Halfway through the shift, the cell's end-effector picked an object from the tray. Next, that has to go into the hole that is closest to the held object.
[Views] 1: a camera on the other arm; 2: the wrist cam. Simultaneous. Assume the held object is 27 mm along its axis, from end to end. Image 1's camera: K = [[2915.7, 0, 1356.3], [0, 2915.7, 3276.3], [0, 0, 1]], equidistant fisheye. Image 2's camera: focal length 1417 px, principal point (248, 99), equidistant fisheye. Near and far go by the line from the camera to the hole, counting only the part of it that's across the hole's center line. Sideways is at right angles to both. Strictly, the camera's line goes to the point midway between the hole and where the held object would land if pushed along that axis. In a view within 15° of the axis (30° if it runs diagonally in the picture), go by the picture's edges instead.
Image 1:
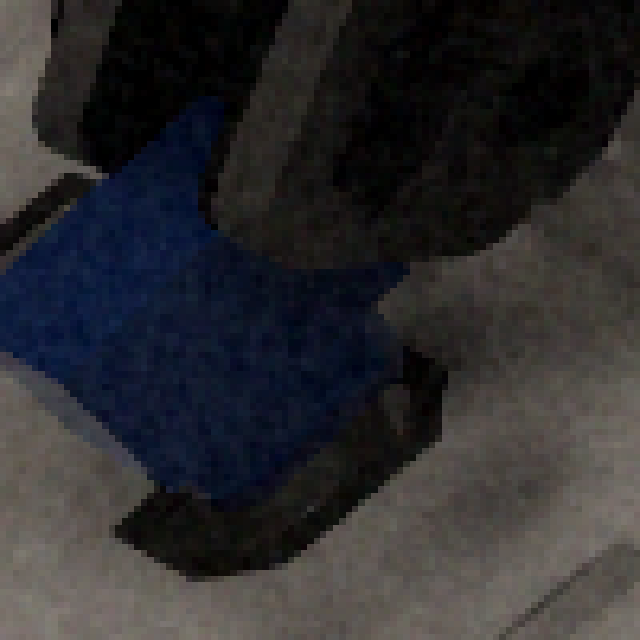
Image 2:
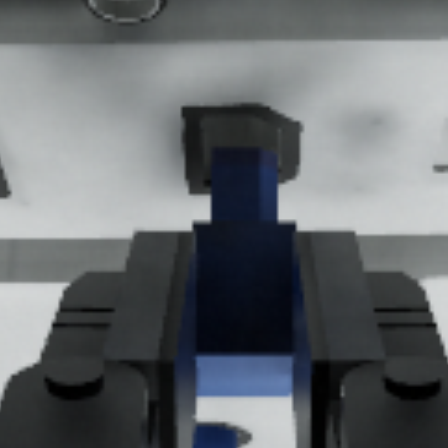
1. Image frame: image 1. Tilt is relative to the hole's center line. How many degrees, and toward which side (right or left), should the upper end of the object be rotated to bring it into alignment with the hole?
6.5° to the right
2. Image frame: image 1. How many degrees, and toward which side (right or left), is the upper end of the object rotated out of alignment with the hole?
6.5° to the left
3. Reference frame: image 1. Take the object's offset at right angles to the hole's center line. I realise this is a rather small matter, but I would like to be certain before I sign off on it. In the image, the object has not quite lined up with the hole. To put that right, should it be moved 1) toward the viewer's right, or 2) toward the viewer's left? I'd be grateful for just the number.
2
